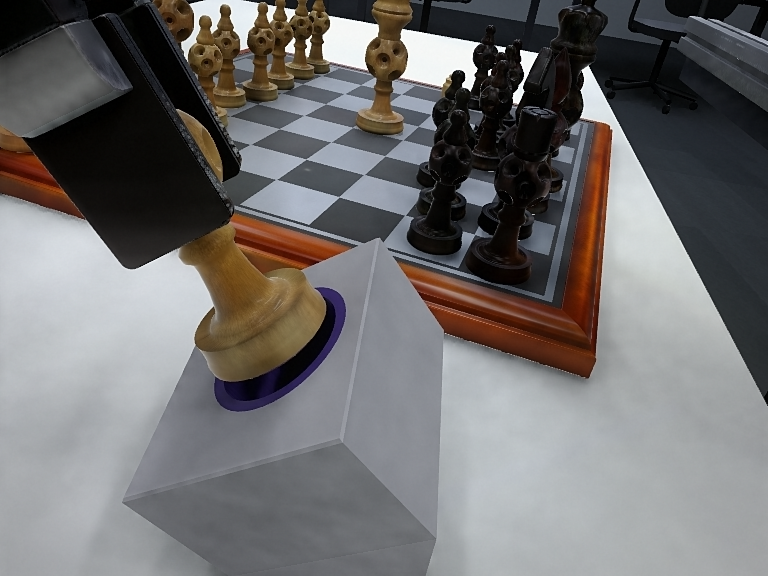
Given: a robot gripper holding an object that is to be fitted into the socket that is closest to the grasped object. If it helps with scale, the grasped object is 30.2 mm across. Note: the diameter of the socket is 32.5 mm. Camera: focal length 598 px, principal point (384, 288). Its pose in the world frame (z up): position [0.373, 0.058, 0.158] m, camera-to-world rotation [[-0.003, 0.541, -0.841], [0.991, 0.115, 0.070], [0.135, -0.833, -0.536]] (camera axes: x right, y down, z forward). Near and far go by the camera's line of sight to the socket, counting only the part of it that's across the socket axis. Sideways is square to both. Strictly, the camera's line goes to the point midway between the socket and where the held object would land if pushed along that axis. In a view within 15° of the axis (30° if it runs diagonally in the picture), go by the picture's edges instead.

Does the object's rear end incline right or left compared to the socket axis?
right

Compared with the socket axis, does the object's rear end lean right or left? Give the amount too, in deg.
7° right

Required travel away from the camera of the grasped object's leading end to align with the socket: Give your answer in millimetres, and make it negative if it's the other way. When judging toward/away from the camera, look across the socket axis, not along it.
+2.1

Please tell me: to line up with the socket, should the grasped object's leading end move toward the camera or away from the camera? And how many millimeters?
2.1 mm away

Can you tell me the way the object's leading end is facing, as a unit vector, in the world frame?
[0.01, 0.54, -0.84]

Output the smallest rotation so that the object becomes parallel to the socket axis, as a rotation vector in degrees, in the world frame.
[6, 4, 2]

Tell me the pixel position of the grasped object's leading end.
(270, 336)

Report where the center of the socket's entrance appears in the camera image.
(278, 344)

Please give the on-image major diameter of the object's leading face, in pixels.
133

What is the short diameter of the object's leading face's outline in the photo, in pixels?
60

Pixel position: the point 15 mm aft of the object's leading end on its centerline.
(236, 287)

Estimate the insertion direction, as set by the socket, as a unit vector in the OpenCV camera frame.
[0.50, 0.69, 0.52]

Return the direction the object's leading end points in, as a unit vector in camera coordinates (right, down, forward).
[0.42, 0.77, 0.48]

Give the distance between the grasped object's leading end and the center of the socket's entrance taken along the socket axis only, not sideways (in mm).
4.2

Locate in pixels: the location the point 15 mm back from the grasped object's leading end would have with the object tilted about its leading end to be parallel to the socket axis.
(229, 292)

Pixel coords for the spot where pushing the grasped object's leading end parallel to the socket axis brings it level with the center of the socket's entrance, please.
(281, 348)

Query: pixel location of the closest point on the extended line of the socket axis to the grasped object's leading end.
(268, 333)

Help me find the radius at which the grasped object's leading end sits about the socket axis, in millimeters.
2.1
